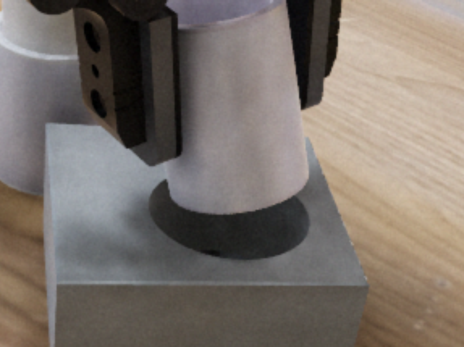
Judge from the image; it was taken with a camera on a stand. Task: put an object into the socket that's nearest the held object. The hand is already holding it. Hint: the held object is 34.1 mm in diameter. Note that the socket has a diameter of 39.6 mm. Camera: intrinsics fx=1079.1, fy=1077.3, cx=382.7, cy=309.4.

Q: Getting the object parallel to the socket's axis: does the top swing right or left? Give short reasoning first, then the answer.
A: Bottom at (240, 183)
30 mm back along its center line: (219, 64)
If it were straight, that would be at (257, 72)
The difference has a component of 38.6 px left
At about 4.45 px/mm, that's 38.6 / 4.45 = 8.7 mm
Its top leans asin(8.7 / 30) = 17° that way, so its bottom points right
Final answer: right
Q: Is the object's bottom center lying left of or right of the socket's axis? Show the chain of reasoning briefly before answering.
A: Bottom at (240, 183), socket at (230, 211)
Gap along the axis ≈ 7.2 mm
Pushed straight in, it lands at (236, 208)
Its miss has a component of 5.1 px right
Scale that way ≈ 4.1 px/mm
Offset = 5.1 / 4.1 = 1.2 mm
Final answer: right
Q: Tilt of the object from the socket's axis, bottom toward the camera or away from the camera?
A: toward
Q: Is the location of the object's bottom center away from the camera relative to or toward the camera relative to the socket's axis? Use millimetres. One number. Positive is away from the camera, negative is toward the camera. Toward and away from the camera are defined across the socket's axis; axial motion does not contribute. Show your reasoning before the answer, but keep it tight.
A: Bottom at (240, 183), socket at (230, 211)
Gap along the axis ≈ 7.2 mm
Pushed straight in, it lands at (236, 208)
Its miss has a component of 4.1 px away from the camera
Scale that way ≈ 2.22 px/mm
Offset = 4.1 / 2.22 = 1.8 mm
Final answer: 1.8
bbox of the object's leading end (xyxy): [170, 155, 309, 215]
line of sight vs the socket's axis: 57°
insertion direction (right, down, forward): [-0.21, 0.77, 0.60]
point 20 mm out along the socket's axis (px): (241, 141)
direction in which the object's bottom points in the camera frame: [0.09, 0.85, 0.52]
